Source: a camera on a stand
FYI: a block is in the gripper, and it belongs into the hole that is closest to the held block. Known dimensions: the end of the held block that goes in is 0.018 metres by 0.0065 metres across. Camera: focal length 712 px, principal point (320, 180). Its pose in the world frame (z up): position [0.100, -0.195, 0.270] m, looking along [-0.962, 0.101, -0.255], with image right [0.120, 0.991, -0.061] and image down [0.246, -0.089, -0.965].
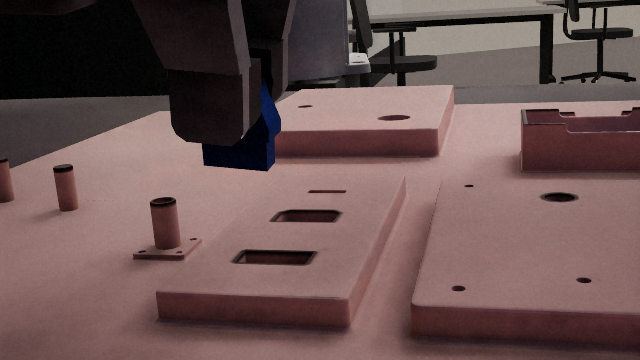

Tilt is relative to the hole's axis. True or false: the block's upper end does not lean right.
false

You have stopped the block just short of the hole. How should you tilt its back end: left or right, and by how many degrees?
Left, 1.8°

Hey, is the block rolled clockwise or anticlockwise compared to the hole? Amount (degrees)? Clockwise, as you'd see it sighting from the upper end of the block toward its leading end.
clockwise, 1.8 degrees

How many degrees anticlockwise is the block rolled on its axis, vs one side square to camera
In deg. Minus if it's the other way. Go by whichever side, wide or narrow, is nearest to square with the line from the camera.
-21.6

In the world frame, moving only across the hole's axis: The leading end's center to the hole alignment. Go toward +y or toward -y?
+y

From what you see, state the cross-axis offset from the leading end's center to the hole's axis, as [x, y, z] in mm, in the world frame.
[-1.0, 7.2, 0.0]

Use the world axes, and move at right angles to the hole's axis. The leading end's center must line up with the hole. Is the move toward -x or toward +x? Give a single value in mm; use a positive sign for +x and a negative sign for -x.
-1

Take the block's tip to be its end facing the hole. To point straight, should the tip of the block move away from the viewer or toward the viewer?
toward

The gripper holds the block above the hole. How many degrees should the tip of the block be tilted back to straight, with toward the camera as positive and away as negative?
+10.4°

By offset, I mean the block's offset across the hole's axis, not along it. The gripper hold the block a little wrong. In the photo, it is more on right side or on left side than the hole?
Left side

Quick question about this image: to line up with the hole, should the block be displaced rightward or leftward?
It should be displaced rightward.

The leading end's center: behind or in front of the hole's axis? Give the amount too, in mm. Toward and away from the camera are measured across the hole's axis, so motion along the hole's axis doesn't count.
in front, 1 mm

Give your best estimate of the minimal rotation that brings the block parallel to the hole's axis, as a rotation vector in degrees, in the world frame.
[2, -10, 0]

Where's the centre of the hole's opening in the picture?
(274, 257)

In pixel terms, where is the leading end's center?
(239, 163)

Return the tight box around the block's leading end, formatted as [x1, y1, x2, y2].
[203, 156, 275, 171]

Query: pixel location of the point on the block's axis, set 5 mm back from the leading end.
(238, 146)

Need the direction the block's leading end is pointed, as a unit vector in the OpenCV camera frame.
[0.01, 0.91, 0.42]

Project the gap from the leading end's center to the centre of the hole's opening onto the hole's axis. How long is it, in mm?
27 mm

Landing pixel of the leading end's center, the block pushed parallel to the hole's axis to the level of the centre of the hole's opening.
(248, 260)

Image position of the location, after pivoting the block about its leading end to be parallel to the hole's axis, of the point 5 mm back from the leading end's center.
(237, 145)
